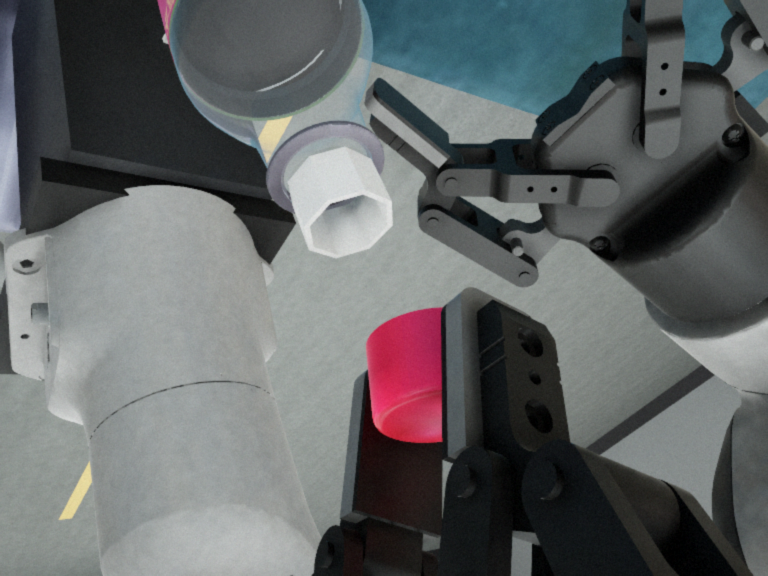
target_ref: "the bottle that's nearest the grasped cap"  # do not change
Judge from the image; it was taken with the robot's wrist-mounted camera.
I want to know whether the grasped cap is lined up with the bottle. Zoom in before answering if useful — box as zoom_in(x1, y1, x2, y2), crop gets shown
zoom_in(200, 20, 590, 410)
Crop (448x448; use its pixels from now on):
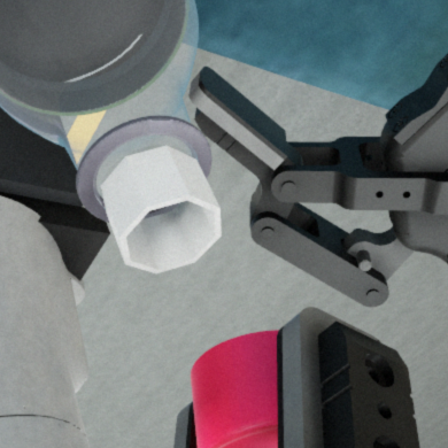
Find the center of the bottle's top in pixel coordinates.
(172, 236)
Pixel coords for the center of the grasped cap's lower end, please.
(264, 369)
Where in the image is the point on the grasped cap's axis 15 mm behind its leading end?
(275, 438)
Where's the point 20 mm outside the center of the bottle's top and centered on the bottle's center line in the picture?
(201, 306)
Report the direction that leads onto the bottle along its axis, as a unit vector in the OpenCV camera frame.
[-0.33, -0.77, 0.54]
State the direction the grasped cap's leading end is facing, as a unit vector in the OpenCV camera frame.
[-0.10, -0.83, 0.55]
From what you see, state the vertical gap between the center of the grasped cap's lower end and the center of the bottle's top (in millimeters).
36.1 mm
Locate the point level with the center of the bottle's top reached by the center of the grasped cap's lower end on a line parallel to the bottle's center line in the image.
(205, 239)
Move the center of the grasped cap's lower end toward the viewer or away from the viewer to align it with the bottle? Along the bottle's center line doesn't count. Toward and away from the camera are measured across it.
Toward
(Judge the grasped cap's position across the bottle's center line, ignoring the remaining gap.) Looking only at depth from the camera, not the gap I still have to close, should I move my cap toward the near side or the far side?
Toward the near side.
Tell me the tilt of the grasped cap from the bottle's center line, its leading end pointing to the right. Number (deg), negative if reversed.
14
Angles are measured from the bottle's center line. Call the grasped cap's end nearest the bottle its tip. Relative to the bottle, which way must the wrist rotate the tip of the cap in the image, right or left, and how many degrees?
Left, 14 degrees
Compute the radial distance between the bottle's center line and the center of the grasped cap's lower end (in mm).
8.8 mm
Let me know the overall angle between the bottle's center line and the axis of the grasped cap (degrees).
14°
